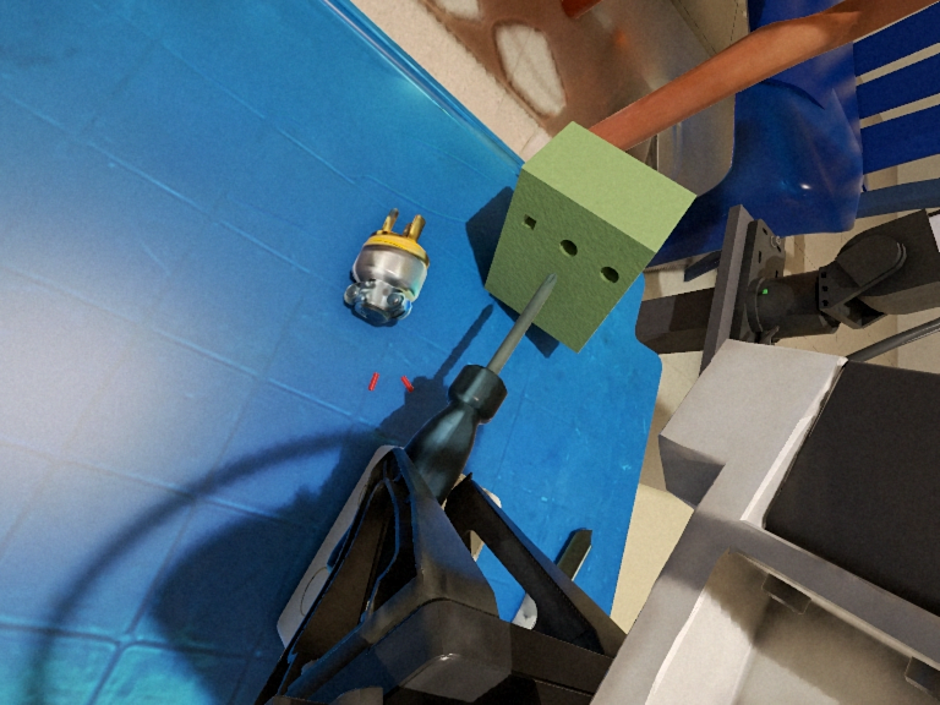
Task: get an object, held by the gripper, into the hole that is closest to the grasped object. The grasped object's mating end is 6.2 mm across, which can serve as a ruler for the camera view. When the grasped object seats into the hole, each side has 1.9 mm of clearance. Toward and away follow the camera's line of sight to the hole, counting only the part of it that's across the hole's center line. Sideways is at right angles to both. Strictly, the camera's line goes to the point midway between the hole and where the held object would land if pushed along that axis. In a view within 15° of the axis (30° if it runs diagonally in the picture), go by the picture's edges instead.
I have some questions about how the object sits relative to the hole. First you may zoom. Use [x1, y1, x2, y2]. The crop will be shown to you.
[500, 220, 630, 350]
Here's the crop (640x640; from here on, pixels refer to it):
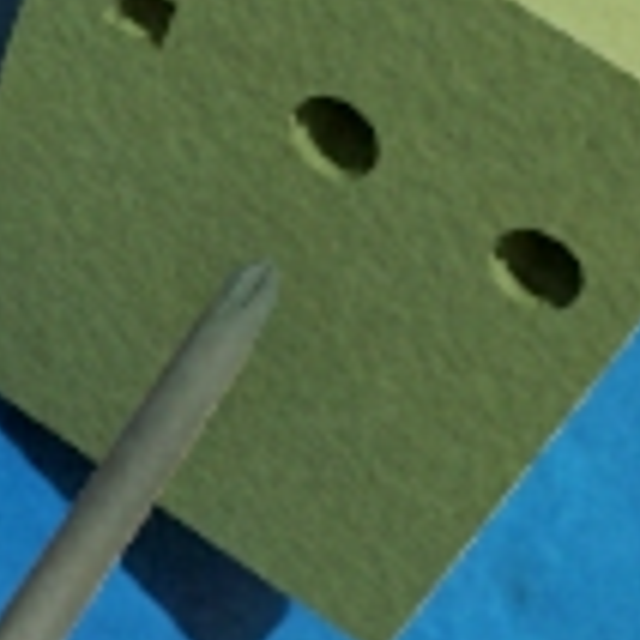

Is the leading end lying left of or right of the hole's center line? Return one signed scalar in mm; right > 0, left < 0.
3

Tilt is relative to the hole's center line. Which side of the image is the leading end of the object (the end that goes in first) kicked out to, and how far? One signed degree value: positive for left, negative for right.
6°

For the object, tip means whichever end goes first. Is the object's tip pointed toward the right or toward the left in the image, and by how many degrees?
Toward the left, 6°

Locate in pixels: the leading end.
(270, 263)

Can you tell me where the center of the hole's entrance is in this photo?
(334, 138)

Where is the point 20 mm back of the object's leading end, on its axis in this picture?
(182, 398)

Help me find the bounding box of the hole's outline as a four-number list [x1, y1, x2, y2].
[291, 95, 379, 180]

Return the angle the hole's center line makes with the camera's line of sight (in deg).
45

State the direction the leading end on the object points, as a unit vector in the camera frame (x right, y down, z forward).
[0.50, -0.72, 0.48]

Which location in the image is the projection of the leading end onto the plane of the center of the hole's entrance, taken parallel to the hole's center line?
(351, 168)
